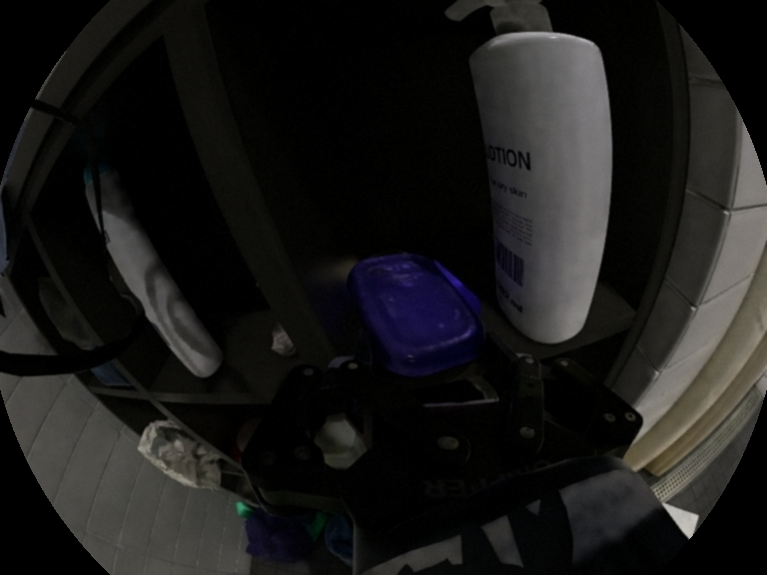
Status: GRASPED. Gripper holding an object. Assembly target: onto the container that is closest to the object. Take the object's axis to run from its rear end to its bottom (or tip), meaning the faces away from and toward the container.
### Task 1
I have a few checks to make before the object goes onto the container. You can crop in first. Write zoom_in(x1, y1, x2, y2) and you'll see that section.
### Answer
zoom_in(240, 250, 540, 550)
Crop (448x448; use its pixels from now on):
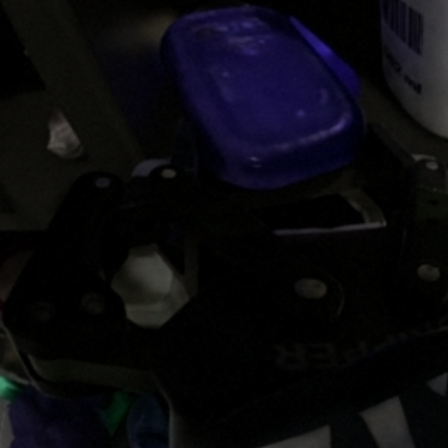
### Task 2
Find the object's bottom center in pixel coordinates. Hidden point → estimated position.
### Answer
(254, 83)
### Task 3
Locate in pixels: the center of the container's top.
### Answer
(263, 65)
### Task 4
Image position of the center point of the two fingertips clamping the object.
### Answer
(277, 135)
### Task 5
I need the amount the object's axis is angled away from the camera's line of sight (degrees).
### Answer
49°
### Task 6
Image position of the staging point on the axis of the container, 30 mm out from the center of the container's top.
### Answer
(252, 17)
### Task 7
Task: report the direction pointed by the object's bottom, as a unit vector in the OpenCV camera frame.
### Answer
[-0.03, 0.79, 0.61]
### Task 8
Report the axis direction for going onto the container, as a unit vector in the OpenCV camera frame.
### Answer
[0.24, 0.80, 0.55]
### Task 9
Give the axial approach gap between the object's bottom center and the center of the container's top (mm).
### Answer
14.5 mm
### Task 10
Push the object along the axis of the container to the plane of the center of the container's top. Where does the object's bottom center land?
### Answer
(259, 107)
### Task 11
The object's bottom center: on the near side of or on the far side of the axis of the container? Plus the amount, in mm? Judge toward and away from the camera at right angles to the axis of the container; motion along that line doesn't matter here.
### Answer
near side, 31.8 mm
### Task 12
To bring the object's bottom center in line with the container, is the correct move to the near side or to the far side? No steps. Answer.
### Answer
far side
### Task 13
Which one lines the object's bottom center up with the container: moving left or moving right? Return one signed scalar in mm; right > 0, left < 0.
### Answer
6.2
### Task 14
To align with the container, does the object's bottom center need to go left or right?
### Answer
right
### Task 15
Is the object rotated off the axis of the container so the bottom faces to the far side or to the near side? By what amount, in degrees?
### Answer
far side, 4°
